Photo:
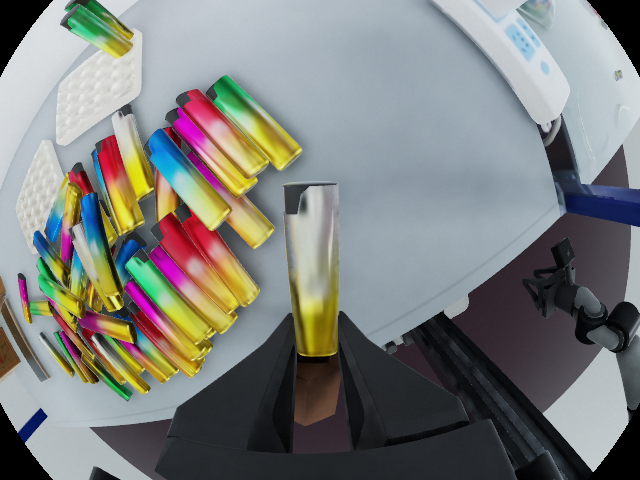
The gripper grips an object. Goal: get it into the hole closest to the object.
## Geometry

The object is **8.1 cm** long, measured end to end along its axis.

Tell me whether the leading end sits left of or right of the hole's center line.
Right
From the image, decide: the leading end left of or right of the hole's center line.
Right
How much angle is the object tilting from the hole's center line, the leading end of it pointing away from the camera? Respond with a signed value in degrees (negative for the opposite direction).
8
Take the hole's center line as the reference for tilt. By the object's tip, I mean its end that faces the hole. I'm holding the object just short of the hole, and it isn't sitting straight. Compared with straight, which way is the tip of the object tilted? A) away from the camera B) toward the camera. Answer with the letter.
A
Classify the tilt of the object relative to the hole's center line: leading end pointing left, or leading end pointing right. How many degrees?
5 degrees right
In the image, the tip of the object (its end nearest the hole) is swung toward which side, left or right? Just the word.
right
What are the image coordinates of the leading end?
(317, 350)
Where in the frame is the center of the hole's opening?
(308, 355)
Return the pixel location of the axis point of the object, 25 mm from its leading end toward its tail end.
(315, 311)
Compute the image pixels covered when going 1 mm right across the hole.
2.0
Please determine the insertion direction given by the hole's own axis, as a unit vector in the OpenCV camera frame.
[-0.07, 0.98, 0.20]
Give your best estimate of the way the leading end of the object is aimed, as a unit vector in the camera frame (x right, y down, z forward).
[0.03, 0.95, 0.32]
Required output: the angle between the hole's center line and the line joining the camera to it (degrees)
52
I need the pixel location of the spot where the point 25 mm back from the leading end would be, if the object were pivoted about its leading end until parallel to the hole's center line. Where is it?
(320, 307)
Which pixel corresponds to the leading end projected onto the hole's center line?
(308, 350)
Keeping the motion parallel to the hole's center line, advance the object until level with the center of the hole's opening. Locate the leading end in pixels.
(317, 355)
